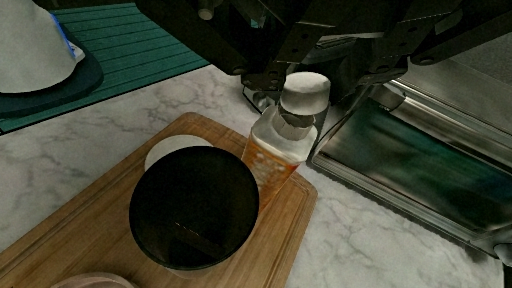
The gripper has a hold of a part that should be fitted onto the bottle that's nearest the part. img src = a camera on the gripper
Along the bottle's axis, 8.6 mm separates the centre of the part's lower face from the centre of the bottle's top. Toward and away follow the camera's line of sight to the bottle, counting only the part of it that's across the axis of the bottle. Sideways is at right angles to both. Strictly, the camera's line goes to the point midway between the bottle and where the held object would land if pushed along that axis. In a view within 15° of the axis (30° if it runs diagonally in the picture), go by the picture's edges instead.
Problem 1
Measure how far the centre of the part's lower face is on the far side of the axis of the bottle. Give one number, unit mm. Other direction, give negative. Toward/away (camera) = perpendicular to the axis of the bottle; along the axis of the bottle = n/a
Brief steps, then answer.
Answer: Lower end at (303, 102), bottle at (296, 114)
Gap along the axis ≈ 8.6 mm
Pushed straight on, it lands at (299, 109)
Its miss has a component of 5.4 px to the far side
Scale that way ≈ 0.68 px/mm
Offset = 5.4 / 0.68 = 7.9 mm
=> 7.9
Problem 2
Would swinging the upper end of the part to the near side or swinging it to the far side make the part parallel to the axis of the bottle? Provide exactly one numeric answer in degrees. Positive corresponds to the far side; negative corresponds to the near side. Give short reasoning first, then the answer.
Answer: Lower end at (303, 102)
20 mm back along its center line: (305, 82)
If it were straight, that would be at (313, 85)
The difference has a component of 0.5 px to the far side
At about 0.64 px/mm, that's 0.5 / 0.64 = 0.8 mm
Its upper end leans asin(0.8 / 20) = 2° that way, so its lower end points to the near side
=> -2
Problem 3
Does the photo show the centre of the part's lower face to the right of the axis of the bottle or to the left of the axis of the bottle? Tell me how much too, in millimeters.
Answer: Right, 0.4 mm
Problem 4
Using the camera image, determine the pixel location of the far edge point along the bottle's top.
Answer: (302, 103)
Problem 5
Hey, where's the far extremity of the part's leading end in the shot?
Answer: (309, 92)
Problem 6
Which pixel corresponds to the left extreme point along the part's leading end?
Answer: (281, 98)
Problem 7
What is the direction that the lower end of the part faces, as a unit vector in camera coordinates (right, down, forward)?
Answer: [0.06, 0.74, 0.67]
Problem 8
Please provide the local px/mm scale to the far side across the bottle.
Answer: 0.7
